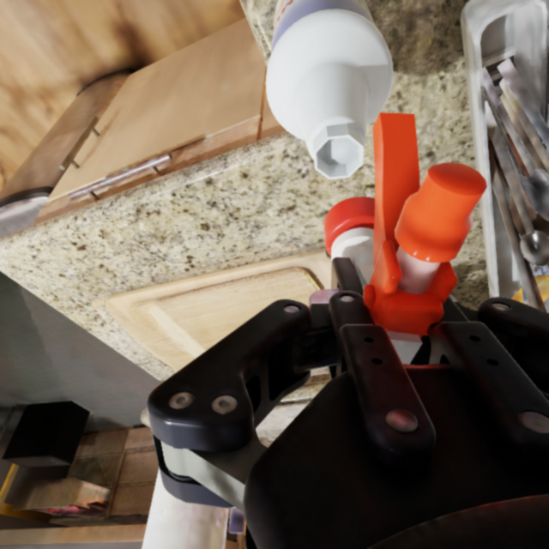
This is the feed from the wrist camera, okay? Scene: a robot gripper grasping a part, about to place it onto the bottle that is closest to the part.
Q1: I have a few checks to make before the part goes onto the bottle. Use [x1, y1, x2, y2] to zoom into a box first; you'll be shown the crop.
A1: [200, 100, 480, 380]
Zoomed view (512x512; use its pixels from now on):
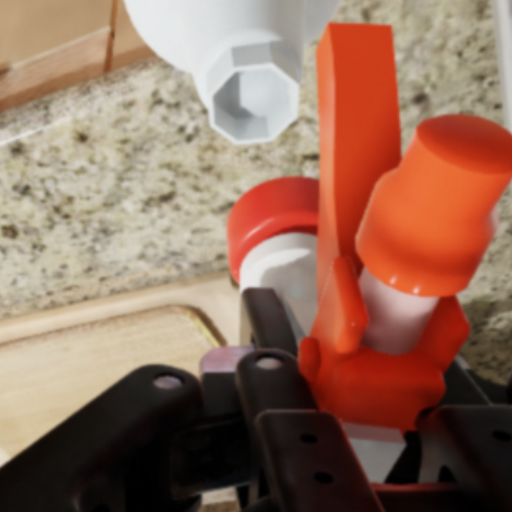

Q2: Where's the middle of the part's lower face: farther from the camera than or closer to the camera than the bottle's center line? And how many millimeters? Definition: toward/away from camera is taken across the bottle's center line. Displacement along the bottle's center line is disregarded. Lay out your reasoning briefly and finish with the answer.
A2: Leading end at [286, 224], bottle at [253, 105]
Gap along the axis ≈ 33.1 mm
Pushed straight on, it lands at [274, 151]
Its miss has a component of 49.2 px farther from the camera
Scale that way ≈ 2.83 px/mm
Offset = 49.2 / 2.83 = 17.4 mm
=> 17.4 mm farther
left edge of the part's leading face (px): [226, 235]
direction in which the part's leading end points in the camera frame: [0.03, -0.75, 0.66]
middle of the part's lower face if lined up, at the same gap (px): [263, 178]
